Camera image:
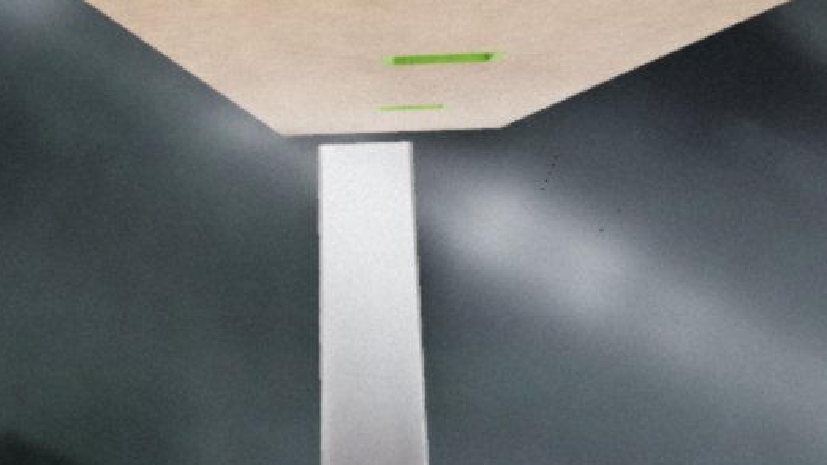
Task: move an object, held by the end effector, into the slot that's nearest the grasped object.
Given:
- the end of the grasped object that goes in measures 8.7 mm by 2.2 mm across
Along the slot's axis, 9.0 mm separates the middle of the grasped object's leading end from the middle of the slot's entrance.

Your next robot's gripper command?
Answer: Tilt the object's back end 3 degrees away from the camera, pivoting on its leading end. Turn it 2 degrees clockwise, as seen from its back end. Move the object 7.8 mm right and 6.9 mm away from the camera. Then slide it straight in.
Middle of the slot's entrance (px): (442, 59)
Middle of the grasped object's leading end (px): (365, 144)
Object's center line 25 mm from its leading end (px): (371, 434)
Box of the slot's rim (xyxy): [392, 52, 496, 65]
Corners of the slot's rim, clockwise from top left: (394, 56), (496, 52), (488, 61), (392, 65)
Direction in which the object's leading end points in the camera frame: [-0.02, -0.99, 0.12]
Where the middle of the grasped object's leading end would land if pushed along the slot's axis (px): (361, 46)
